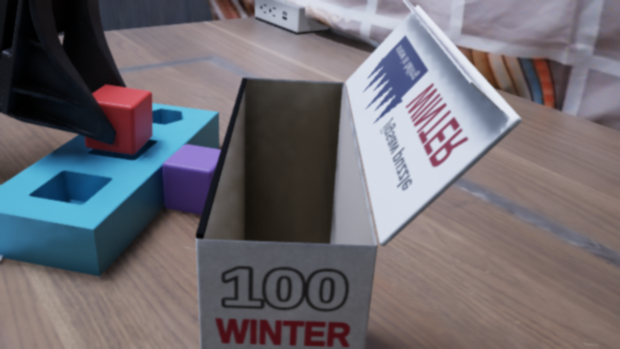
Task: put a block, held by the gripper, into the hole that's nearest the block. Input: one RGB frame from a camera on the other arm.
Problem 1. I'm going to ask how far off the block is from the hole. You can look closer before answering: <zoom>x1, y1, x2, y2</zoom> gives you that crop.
<zoom>70, 50, 210, 190</zoom>
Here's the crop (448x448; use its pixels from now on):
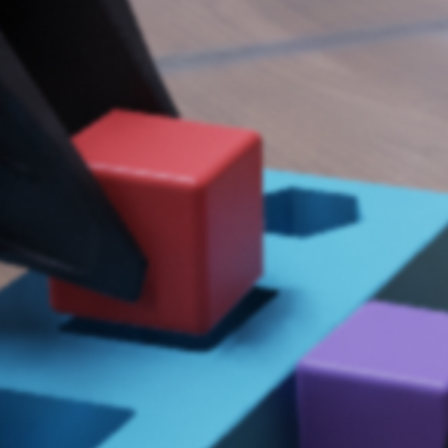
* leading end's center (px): (160, 295)
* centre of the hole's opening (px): (171, 309)
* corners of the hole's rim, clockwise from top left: (53, 330), (139, 268), (283, 290), (207, 354)
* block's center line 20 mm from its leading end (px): (157, 223)
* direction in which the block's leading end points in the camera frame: [-0.11, 0.89, 0.45]
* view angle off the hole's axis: 66°
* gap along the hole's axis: 3.8 mm
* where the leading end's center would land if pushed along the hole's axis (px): (162, 309)
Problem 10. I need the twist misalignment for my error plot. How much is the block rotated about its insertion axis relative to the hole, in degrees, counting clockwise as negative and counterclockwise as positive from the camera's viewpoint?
5°
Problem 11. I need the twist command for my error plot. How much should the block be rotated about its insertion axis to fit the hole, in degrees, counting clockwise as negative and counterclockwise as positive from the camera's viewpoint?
-5°
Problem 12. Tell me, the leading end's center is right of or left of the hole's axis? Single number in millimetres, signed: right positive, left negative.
-2.3
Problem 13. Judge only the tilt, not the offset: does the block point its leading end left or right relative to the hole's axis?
left
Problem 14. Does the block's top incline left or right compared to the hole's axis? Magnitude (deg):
3° right
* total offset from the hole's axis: 2.5 mm
